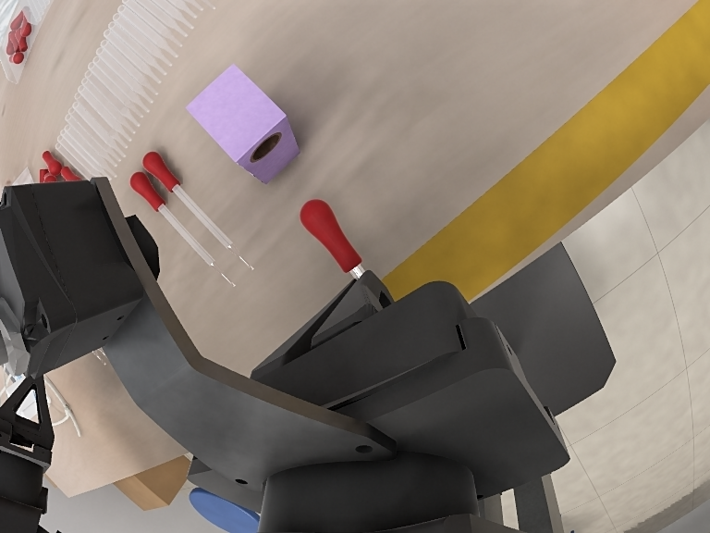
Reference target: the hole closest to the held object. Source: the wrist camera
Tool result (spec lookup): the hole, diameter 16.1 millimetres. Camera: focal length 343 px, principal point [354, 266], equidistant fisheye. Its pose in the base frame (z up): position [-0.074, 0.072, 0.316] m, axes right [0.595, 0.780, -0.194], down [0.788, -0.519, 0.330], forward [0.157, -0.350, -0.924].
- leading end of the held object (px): [306, 202]
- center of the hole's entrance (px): [266, 147]
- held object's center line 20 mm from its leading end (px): [331, 236]
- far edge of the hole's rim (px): [269, 151]
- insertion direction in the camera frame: [-0.68, -0.72, -0.12]
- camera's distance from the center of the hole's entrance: 16.4 cm
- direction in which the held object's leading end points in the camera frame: [-0.59, -0.80, -0.12]
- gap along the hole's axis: 32 mm
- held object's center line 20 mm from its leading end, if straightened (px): [335, 233]
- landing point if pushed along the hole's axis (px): [261, 155]
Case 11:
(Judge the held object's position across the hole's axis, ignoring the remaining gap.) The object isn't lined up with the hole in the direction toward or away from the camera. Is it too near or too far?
Too far
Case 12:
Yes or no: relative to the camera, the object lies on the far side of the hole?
Yes
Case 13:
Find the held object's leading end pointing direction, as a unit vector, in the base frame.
[-1.00, -0.01, -0.04]
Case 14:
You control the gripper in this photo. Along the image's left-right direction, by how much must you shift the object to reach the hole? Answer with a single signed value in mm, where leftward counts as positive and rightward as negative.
-4 mm
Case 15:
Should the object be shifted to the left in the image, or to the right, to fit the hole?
It should be shifted to the right.
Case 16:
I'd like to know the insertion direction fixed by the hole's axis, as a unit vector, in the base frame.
[-0.99, -0.12, 0.00]
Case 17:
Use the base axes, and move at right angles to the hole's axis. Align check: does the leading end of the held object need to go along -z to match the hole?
no
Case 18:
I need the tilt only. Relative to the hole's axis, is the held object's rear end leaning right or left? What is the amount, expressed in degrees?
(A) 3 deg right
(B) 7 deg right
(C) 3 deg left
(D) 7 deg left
D
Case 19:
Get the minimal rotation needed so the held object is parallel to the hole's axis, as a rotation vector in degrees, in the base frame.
[0, 2, 6]
